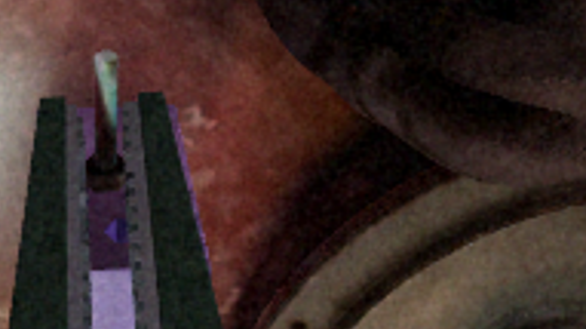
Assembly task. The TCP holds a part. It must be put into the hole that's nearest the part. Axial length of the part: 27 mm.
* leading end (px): (105, 180)
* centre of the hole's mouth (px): (129, 230)
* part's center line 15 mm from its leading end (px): (103, 113)
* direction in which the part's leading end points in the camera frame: [0.00, 0.84, 0.55]
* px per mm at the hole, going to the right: 5.0
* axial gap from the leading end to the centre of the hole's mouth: 15.1 mm
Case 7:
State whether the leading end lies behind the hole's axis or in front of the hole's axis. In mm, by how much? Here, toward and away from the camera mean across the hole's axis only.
in front, 5.9 mm
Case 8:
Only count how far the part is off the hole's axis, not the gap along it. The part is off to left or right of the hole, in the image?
Left
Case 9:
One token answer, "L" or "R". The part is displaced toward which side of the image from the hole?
L
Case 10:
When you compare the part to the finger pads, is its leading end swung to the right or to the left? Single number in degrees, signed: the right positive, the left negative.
-0.7
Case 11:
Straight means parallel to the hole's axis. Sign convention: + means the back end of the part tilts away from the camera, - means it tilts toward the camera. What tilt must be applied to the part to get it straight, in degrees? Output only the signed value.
+5.0
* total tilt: 5.0°
